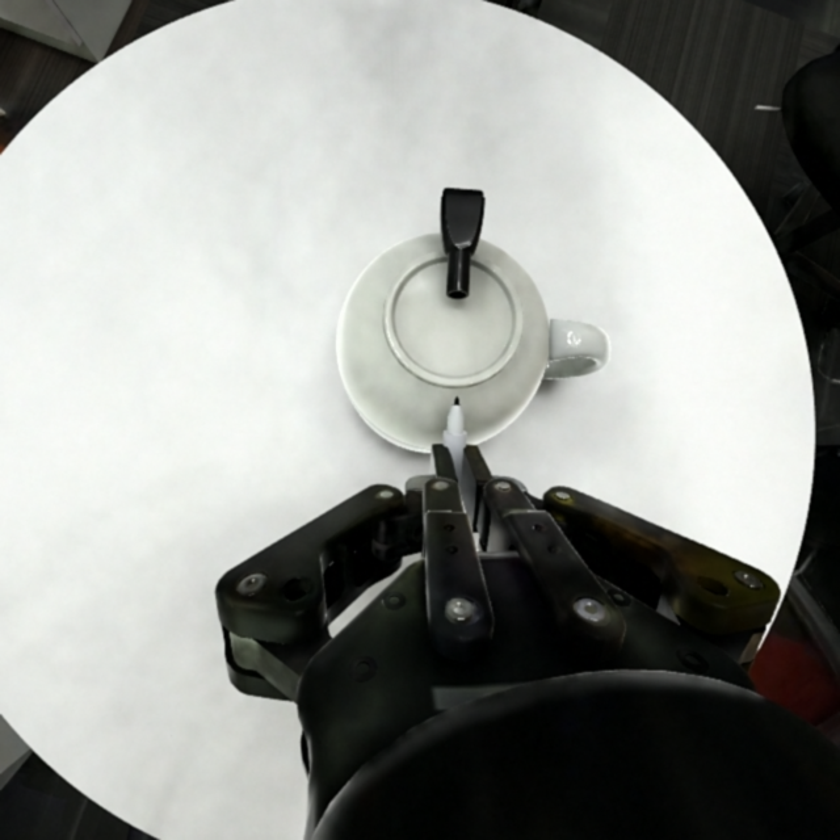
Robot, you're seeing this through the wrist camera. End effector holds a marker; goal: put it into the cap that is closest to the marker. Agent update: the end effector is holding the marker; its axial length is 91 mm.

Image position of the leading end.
[457, 395]

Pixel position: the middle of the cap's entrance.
[457, 294]

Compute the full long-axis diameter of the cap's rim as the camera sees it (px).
17 px

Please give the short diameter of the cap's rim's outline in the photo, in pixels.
7 px

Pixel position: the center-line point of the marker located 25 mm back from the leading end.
[454, 451]

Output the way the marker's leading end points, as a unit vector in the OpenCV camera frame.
[0.03, -0.97, -0.23]

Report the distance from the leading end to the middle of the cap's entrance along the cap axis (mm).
44.2 mm

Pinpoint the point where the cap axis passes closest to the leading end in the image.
[452, 395]

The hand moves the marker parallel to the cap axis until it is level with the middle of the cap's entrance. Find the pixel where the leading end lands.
[462, 295]

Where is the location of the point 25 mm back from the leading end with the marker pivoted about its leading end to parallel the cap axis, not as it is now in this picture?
[454, 454]

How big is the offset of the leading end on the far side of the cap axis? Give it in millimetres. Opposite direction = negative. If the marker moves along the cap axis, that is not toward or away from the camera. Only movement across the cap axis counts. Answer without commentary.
0.3

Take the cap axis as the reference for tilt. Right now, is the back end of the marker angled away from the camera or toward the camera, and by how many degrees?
Away from the camera, 18.9 degrees

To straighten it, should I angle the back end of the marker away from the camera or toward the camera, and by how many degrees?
Toward the camera, 18.9 degrees
